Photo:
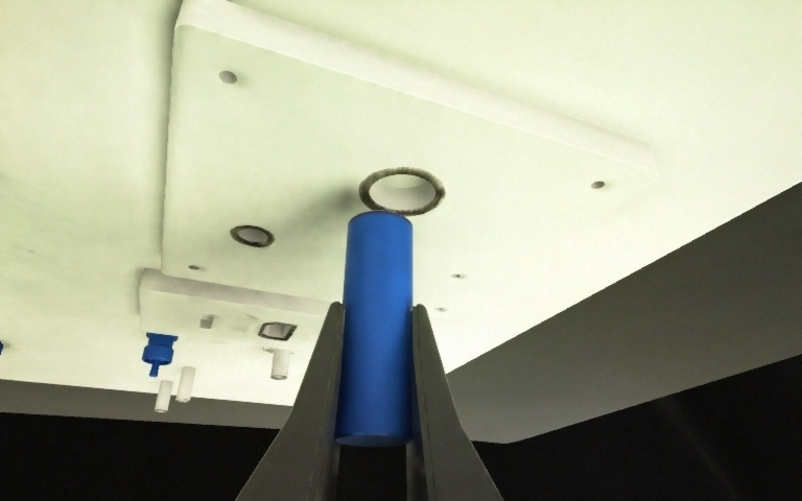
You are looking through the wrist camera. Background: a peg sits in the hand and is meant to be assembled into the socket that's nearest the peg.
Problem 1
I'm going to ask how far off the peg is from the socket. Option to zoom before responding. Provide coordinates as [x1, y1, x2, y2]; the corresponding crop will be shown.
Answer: [160, 70, 560, 470]
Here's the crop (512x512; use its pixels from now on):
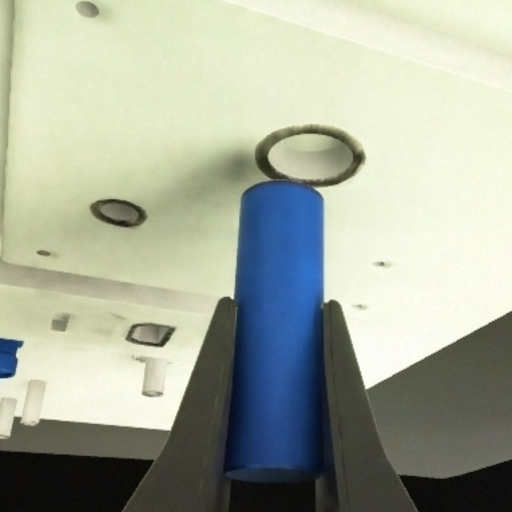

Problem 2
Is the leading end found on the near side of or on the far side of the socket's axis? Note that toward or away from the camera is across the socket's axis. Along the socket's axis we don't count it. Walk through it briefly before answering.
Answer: Leading end at (282, 200), socket at (310, 159)
Gap along the axis ≈ 12.3 mm
Pushed straight in, it lands at (284, 146)
Its miss has a component of 12.3 px to the near side
Scale that way ≈ 2.89 px/mm
Offset = 12.3 / 2.89 = 4.3 mm
Final answer: near side

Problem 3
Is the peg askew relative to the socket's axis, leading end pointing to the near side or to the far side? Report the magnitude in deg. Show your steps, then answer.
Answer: If it were straight, the peg would be seen about 59° from end-on
It's seen about 59° from end-on
Its rear end leans 59 - 59 = 0°
Final answer: 0°

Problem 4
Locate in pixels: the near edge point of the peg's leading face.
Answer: (282, 177)
